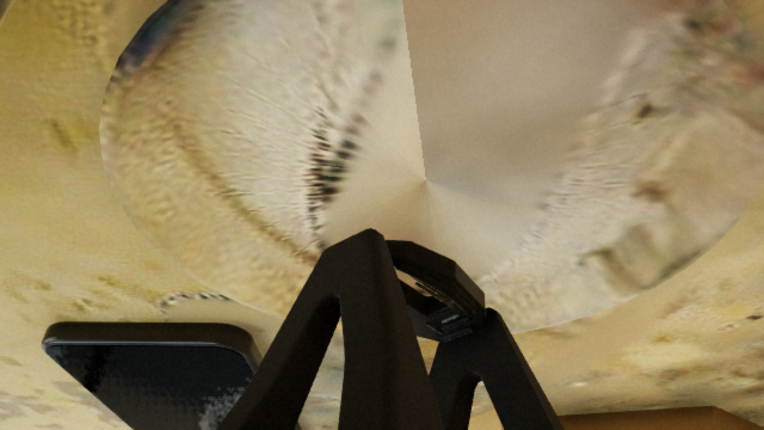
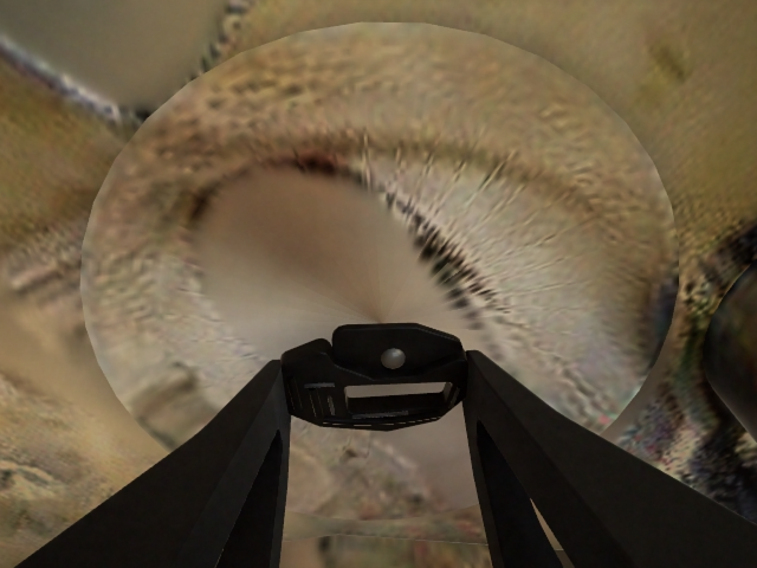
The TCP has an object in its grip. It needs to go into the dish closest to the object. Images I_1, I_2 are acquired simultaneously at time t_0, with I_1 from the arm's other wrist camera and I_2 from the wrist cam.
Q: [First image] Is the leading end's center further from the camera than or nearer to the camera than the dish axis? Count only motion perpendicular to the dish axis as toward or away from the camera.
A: Further
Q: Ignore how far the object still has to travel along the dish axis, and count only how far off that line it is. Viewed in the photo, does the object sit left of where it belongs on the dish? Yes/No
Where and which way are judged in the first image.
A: Yes
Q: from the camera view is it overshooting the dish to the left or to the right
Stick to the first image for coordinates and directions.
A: to the left
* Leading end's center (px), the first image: [411, 283]
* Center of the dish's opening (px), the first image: [429, 204]
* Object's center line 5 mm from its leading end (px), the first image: [410, 303]
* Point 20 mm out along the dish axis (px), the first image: [428, 278]
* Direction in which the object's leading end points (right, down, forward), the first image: [0.05, -0.80, 0.59]
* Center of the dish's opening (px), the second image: [379, 342]
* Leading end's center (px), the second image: [375, 371]
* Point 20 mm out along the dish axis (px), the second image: [384, 399]
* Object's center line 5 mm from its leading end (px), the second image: [376, 387]
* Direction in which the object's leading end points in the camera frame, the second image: [-0.05, -0.54, 0.84]
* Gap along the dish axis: 18 mm
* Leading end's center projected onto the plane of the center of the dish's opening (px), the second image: [372, 322]
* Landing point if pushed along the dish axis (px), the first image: [413, 217]
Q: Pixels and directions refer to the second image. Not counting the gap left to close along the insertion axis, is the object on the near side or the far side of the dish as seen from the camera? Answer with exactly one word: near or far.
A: near
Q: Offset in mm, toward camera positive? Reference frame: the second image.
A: 7 mm
